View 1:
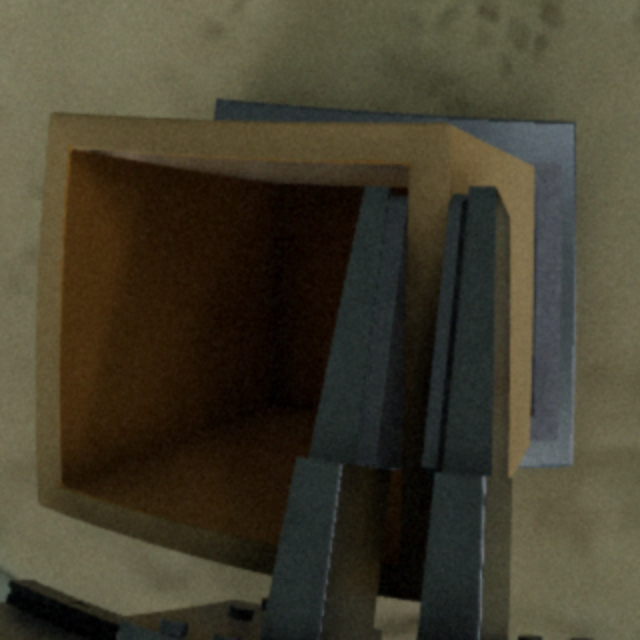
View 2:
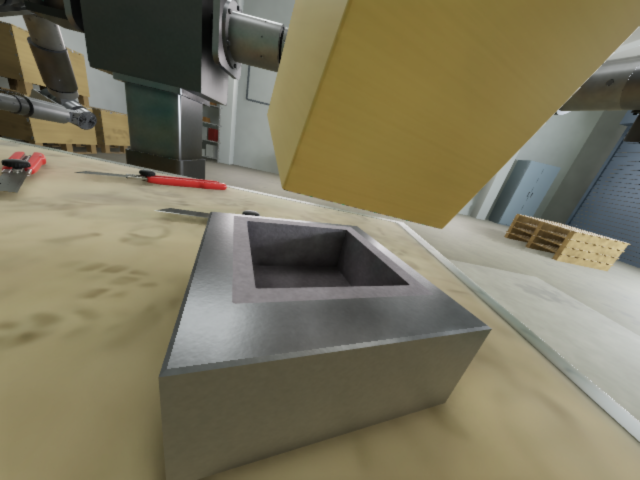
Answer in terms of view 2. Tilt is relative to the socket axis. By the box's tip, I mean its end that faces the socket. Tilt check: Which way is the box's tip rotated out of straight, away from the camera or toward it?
The tip is rotated 16° away from the camera.

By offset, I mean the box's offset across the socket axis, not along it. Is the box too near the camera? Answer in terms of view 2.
Yes

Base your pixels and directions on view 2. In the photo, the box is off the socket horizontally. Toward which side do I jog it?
The left side

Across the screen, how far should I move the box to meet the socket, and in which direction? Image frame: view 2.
6 mm to the left

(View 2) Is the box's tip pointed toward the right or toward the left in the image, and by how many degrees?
Toward the left, 13°
